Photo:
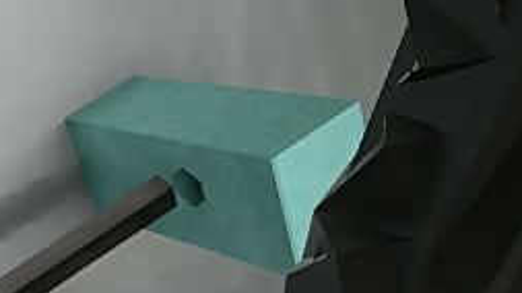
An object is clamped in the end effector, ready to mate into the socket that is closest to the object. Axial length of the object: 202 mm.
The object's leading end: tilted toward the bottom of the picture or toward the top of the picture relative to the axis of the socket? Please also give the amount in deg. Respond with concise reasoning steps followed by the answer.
Leading end at [162, 192]
30 mm back along its center line: [54, 265]
If it were straight, that would be at [53, 264]
The difference has a component of 1.0 px toward the bottom of the picture
At about 4.87 px/mm, that's 1.0 / 4.87 = 0.2 mm
Its back end leans asin(0.2 / 30) = 0° that way
Final answer: 0 deg

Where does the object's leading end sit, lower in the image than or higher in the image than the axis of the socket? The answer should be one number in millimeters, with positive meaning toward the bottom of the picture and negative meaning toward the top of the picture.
-2.2
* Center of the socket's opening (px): [188, 187]
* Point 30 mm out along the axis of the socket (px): [79, 259]
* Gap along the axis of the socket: 4.8 mm
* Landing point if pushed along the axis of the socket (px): [179, 181]
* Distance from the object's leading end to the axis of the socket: 2.7 mm
